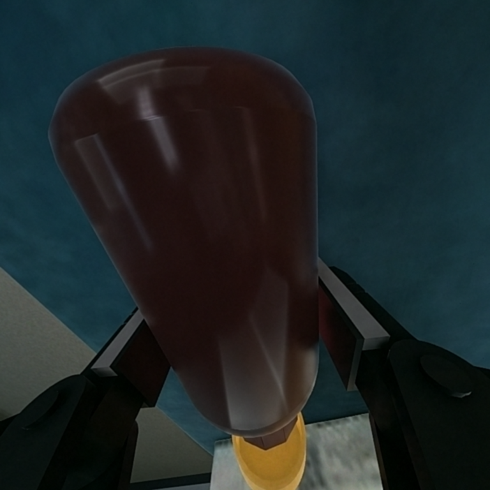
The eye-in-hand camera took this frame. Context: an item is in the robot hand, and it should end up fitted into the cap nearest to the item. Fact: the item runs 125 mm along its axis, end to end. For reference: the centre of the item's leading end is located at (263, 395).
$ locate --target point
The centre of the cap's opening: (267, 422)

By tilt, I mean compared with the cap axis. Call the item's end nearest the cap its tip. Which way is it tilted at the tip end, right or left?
right
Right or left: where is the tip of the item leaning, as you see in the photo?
right
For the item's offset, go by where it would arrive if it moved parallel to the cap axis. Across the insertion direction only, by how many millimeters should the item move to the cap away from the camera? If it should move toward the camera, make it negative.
-1.6 mm
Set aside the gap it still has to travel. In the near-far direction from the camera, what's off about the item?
It's too far from the camera.
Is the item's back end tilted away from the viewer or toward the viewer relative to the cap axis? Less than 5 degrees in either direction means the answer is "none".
none
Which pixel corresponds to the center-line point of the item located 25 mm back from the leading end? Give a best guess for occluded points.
(256, 366)
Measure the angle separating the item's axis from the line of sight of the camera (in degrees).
24.2
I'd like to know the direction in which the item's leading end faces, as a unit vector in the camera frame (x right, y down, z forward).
[0.18, 0.92, 0.36]
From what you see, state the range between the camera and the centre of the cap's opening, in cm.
14.0 cm
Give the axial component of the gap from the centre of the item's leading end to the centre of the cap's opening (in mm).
24.0
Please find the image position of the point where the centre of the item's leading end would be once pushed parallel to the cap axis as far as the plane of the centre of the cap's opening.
(266, 418)
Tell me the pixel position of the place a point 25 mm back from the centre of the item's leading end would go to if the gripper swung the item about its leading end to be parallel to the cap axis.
(258, 365)
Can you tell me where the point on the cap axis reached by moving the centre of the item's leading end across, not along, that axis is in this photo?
(263, 399)
